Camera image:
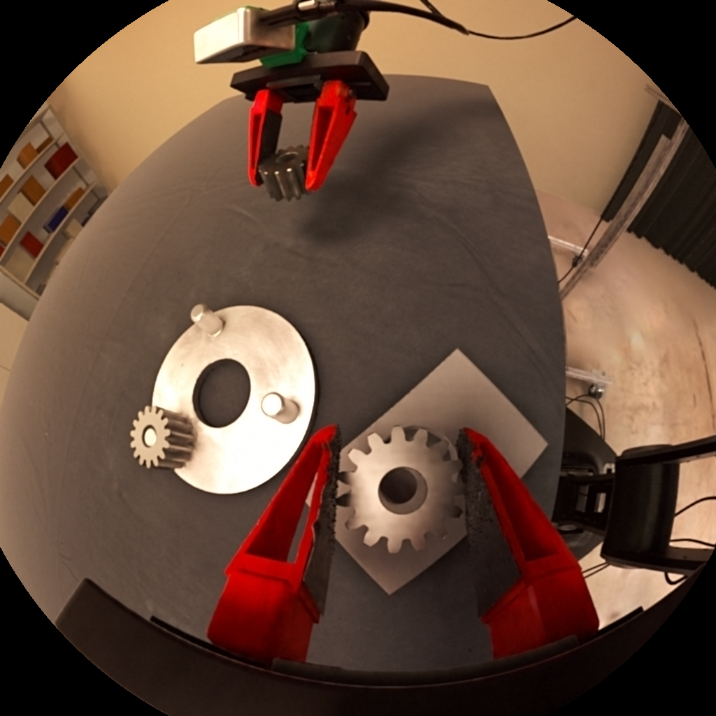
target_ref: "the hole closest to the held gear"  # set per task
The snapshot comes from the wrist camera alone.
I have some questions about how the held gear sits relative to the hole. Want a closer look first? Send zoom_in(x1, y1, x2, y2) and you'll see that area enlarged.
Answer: zoom_in(290, 360, 500, 570)
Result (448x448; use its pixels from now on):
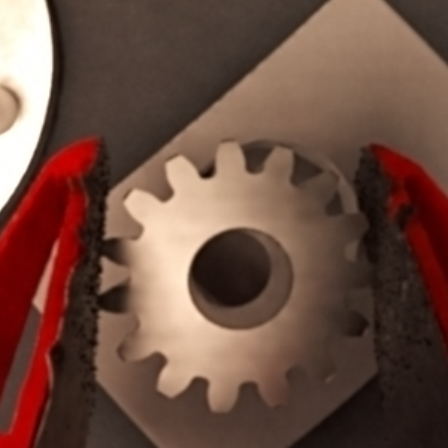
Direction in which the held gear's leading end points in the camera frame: [0.09, 0.39, 0.92]
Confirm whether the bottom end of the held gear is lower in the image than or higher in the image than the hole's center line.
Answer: Lower
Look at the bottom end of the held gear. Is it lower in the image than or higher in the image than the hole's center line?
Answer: Lower
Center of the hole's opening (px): [269, 230]
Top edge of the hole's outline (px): [266, 139]
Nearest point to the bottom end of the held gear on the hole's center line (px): [286, 232]
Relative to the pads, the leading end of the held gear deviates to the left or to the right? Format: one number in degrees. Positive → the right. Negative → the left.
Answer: 1
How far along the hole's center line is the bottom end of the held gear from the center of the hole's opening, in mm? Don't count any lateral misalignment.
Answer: Unclear when looking along the axis: about 24 to 39 mm. A look from the side would help.
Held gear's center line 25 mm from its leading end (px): [240, 278]
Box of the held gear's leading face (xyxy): [119, 160, 342, 375]
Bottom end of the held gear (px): [231, 269]
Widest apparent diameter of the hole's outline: 186 px
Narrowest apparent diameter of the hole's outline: 178 px
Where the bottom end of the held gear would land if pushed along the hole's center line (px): [226, 259]
